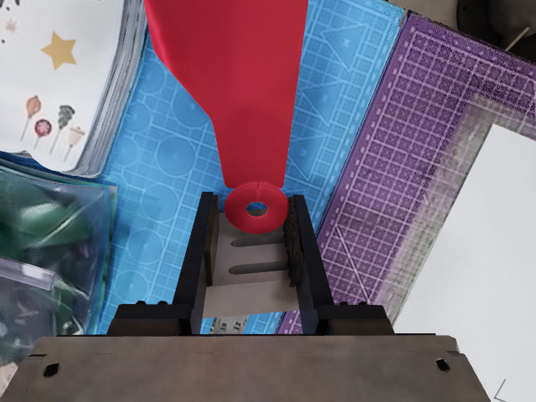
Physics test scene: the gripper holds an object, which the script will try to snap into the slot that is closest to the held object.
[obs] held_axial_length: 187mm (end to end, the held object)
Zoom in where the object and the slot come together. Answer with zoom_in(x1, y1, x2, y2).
zoom_in(60, 0, 380, 320)
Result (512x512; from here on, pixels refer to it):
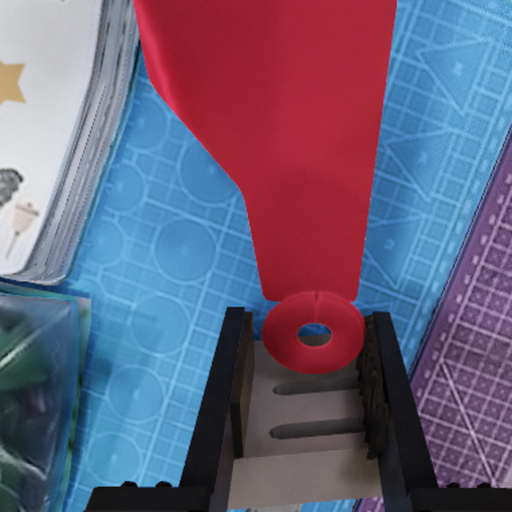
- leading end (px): (320, 373)
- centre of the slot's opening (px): (322, 385)
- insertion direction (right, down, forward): [0.09, 0.81, 0.58]
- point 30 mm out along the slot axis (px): (314, 326)
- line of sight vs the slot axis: 47°
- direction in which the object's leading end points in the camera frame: [0.09, 0.84, 0.53]
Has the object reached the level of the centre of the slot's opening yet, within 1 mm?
no
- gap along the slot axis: 6.5 mm
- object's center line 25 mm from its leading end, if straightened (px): (313, 322)
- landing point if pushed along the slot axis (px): (321, 385)
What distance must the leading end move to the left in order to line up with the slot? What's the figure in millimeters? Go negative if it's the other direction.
-0.2
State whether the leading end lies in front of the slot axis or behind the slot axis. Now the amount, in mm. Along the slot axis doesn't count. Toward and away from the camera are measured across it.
0.1 mm in front
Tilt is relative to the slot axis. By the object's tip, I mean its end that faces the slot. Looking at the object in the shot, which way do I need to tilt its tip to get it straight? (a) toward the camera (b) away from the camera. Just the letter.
b
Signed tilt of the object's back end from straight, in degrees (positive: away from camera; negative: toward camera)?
+3°
